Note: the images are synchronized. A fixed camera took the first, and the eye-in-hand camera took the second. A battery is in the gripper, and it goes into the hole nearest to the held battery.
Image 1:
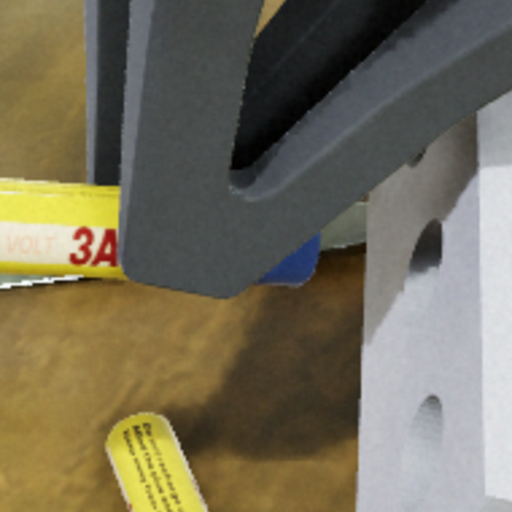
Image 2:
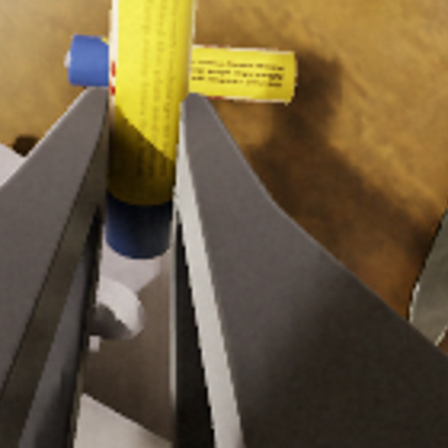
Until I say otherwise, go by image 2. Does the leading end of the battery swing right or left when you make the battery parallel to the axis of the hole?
Left

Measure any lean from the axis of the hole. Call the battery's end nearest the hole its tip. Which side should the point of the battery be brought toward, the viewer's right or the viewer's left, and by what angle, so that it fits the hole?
The viewer's left, 19°
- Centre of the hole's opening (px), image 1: [422, 272]
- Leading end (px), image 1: [308, 243]
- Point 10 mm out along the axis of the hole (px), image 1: [344, 252]
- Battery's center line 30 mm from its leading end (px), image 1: [68, 230]
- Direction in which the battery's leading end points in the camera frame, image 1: [0.88, 0.02, 0.47]
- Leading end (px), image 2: [139, 243]
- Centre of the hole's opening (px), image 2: [103, 306]
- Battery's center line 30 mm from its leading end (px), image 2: [150, 62]
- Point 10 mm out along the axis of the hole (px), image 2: [127, 264]
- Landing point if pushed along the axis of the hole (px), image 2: [104, 306]
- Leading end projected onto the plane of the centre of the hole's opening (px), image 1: [422, 272]
